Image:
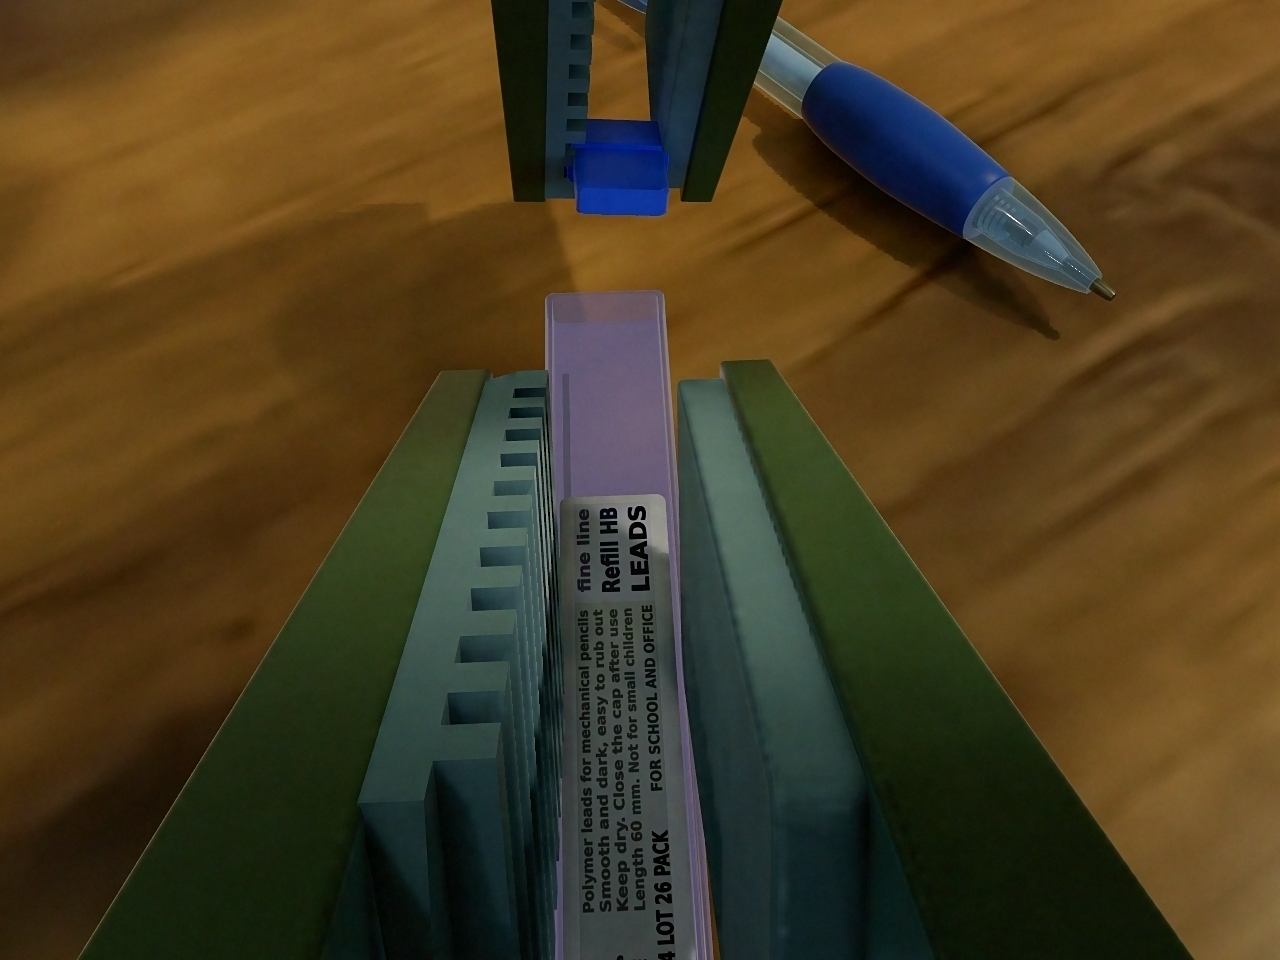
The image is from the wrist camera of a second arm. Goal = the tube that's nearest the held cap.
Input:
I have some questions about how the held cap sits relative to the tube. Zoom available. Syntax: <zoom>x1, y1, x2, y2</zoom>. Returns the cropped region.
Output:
<zoom>430, 0, 870, 440</zoom>
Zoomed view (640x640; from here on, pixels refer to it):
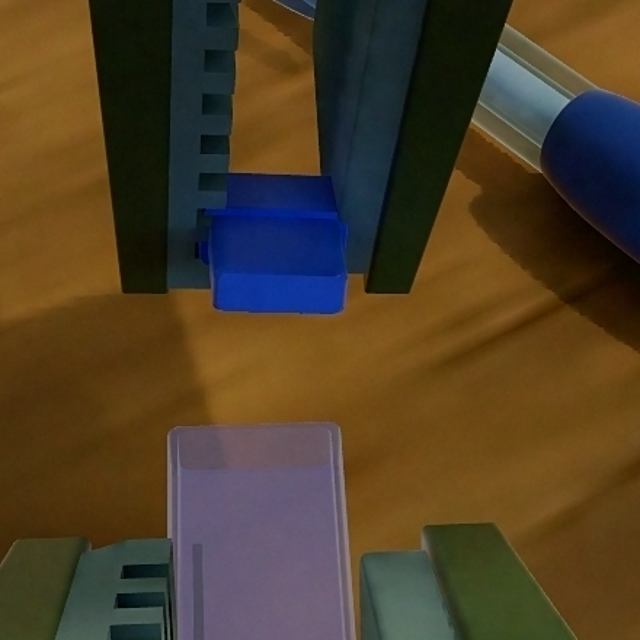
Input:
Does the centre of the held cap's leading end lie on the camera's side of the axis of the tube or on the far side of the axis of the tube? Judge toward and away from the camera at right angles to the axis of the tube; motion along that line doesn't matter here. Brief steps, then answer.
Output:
Leading end at (280, 294), tube at (254, 448)
Gap along the axis ≈ 16.6 mm
Pushed straight in, it lands at (289, 478)
Its miss has a component of 30.6 px away from the camera
Scale that way ≈ 10.51 px/mm
Offset = 30.6 / 10.51 = 2.9 mm
Final answer: far side
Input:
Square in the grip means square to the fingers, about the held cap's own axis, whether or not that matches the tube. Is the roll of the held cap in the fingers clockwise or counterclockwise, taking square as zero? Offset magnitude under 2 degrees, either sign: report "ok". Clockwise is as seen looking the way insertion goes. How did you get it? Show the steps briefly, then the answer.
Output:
Across its leading end, its midline runs from (212, 292) to (347, 296)
Square in the fingers, that would run from (212, 293) to (347, 294)
So it's rolled about 1° counterclockwise
Final answer: ok
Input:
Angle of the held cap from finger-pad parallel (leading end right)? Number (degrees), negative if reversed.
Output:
0
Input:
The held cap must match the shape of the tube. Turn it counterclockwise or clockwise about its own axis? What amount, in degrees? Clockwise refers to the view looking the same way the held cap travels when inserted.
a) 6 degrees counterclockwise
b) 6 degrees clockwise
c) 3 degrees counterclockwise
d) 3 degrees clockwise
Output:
b
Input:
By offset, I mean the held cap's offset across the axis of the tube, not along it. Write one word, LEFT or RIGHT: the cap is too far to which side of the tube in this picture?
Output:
RIGHT
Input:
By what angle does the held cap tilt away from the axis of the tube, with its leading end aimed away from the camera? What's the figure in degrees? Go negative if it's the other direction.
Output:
-11
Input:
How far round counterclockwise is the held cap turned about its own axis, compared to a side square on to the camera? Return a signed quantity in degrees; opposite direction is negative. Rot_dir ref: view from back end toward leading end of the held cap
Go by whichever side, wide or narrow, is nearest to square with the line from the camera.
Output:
10
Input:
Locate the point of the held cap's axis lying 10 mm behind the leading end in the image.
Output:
(271, 219)
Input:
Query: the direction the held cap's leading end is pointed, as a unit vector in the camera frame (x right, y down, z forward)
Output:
[0.08, 0.71, -0.70]
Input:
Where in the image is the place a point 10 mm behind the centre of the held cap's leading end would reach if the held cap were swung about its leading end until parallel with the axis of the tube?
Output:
(275, 196)
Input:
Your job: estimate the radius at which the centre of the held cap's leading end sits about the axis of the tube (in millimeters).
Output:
3.6 mm
